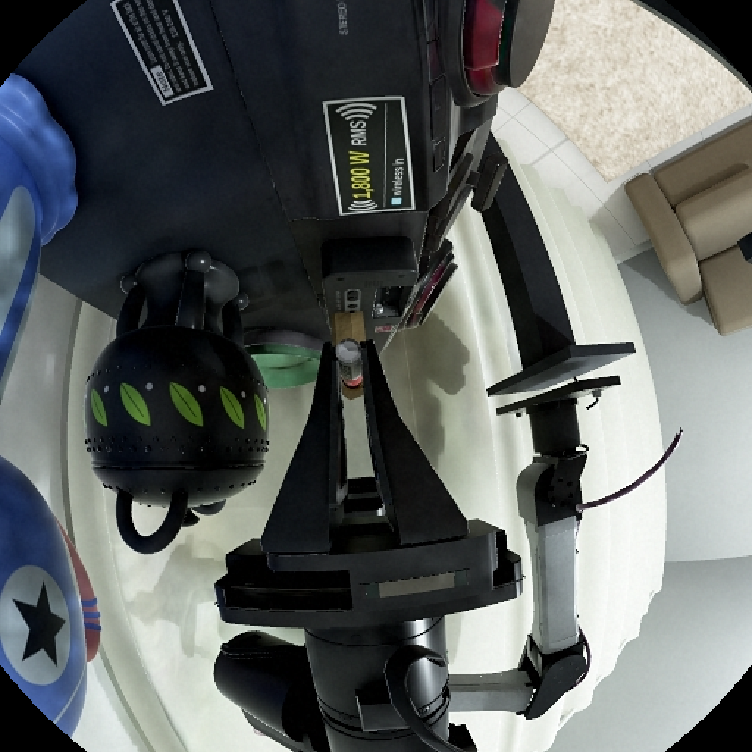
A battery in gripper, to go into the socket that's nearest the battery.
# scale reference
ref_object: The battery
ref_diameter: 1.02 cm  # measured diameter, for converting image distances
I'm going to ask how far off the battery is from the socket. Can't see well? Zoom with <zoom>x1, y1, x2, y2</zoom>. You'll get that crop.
<zoom>270, 320, 420, 470</zoom>
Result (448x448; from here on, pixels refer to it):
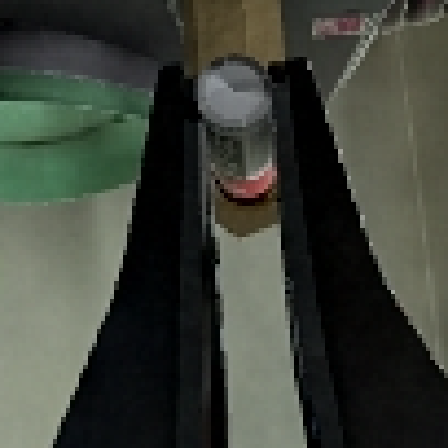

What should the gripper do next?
Swing the battery's back end 3° to the right and 13° toward the bottom of the picture, pivoting on its leading end. Then guide it straight in.

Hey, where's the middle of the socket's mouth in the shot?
[249, 172]

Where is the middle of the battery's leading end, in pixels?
[245, 170]

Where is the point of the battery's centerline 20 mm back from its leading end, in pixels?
[241, 140]

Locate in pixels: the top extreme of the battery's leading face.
[246, 142]

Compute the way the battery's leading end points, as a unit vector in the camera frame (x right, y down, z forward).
[-0.04, 0.24, 0.97]

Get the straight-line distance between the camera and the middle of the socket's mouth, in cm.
17.0 cm

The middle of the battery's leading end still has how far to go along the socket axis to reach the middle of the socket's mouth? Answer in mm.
Unclear from nearly end-on: about 0 to 13 mm. A look from the side would settle it.

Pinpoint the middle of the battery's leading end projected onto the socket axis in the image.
[249, 172]

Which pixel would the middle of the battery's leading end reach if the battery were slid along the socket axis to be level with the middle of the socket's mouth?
[245, 170]
